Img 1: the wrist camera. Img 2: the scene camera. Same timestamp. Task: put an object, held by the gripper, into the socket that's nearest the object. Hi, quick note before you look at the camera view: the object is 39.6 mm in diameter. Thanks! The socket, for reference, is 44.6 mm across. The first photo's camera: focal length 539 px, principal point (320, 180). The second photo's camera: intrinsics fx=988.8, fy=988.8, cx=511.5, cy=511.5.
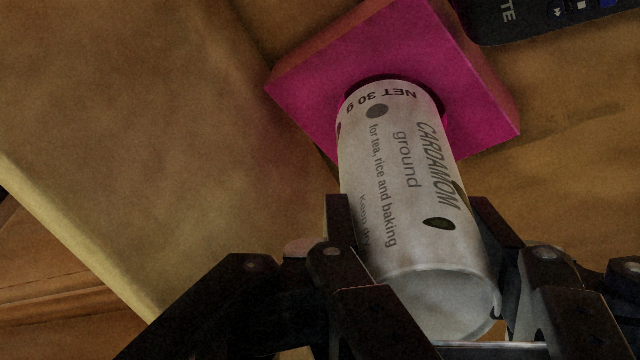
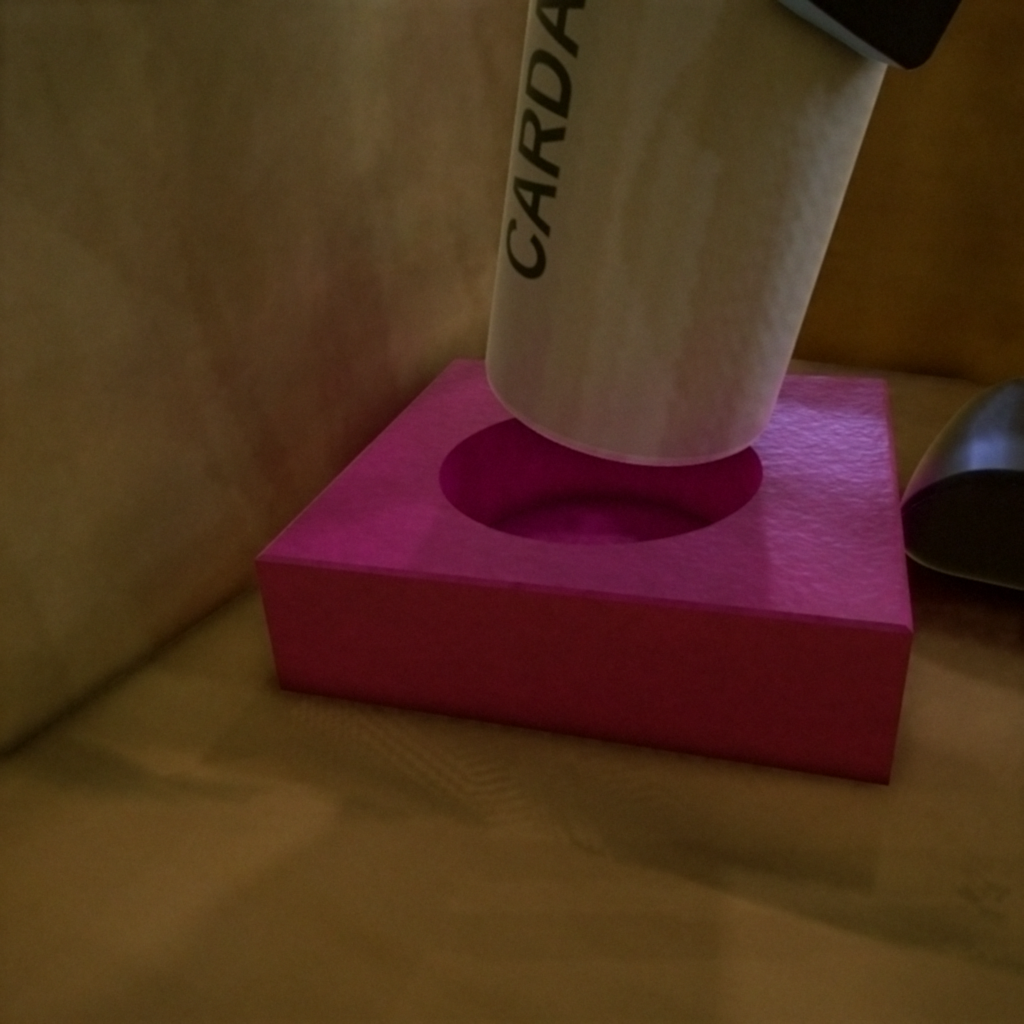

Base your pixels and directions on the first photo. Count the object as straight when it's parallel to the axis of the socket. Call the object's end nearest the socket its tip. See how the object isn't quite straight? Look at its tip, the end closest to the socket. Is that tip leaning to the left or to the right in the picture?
Left
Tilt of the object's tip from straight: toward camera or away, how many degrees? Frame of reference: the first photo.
Away, 5°
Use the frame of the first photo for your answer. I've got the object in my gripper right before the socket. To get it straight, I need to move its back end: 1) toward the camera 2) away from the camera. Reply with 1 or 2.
2
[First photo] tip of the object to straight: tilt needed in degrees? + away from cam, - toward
-5°
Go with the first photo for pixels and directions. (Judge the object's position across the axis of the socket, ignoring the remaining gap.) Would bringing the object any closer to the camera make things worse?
Yes
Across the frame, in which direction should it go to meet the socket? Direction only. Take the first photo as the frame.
right
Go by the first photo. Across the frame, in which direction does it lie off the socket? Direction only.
left
